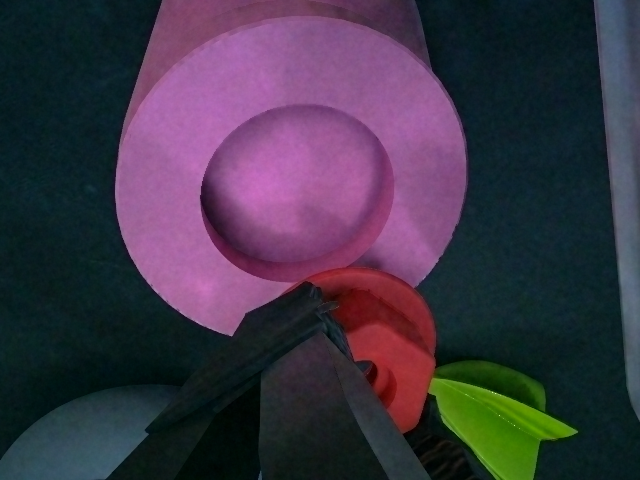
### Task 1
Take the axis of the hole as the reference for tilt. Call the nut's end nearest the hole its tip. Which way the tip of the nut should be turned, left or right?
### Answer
It should be turned to the right.
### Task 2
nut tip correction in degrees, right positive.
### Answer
2
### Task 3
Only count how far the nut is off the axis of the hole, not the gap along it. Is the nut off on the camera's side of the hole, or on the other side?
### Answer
the other side
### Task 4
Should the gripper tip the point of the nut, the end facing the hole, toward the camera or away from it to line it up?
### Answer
Toward the camera
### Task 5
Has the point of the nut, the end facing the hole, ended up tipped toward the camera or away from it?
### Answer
Away from it
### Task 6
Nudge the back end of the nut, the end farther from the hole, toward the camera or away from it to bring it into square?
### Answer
Away from it
